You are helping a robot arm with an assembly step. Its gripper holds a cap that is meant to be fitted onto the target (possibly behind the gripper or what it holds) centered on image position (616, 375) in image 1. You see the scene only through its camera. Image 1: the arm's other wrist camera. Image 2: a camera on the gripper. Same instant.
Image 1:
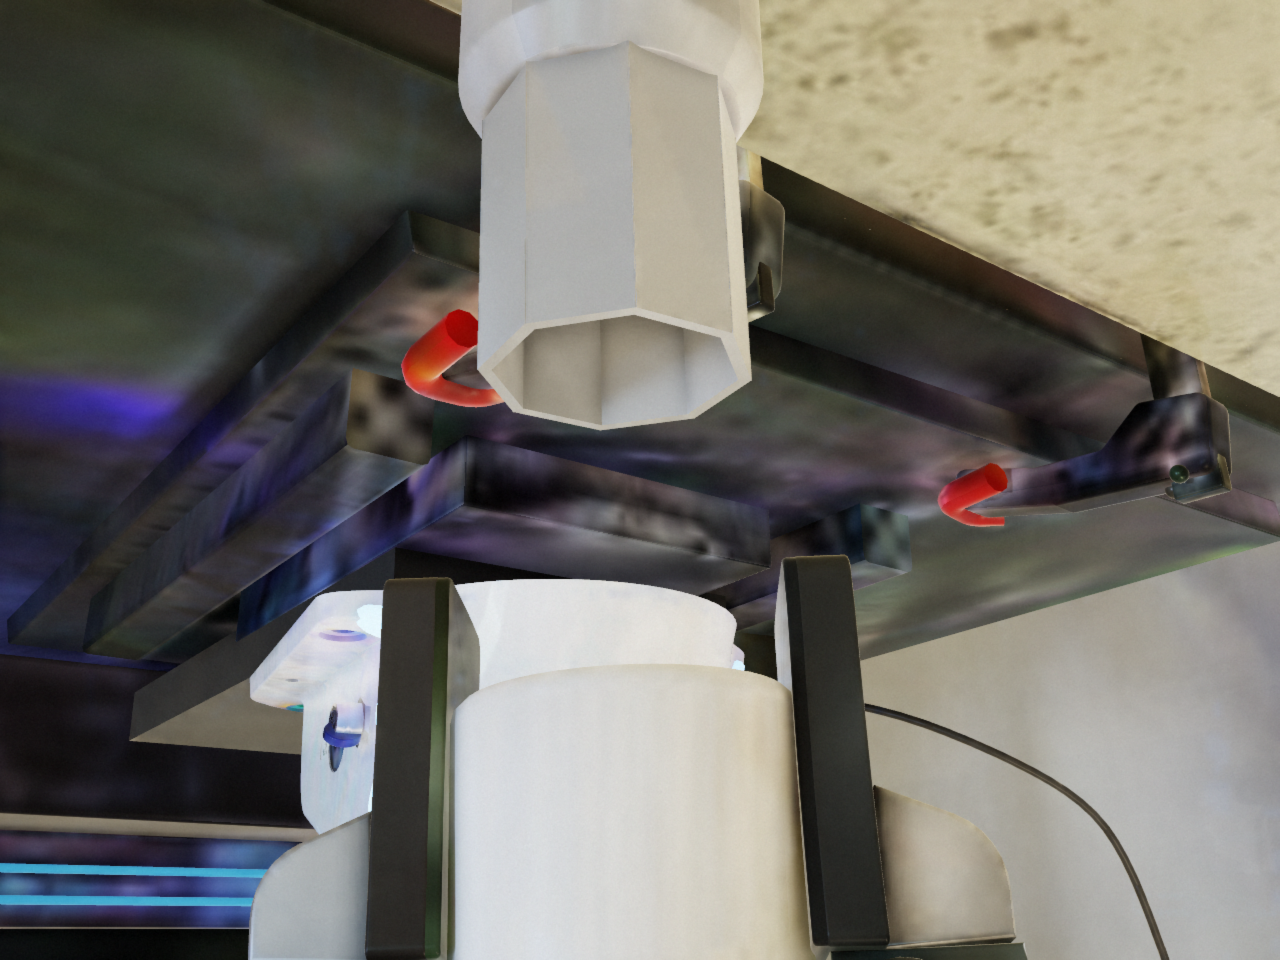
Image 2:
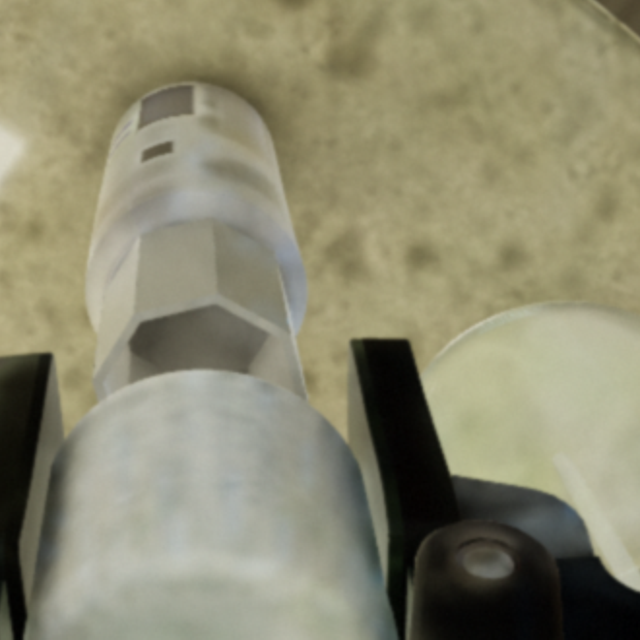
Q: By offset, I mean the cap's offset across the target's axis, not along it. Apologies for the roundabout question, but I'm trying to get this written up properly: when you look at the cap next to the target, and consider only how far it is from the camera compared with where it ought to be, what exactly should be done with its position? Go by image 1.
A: Move it closer to the camera

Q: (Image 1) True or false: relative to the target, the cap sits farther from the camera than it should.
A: True

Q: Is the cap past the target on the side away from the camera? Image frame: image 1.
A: Yes
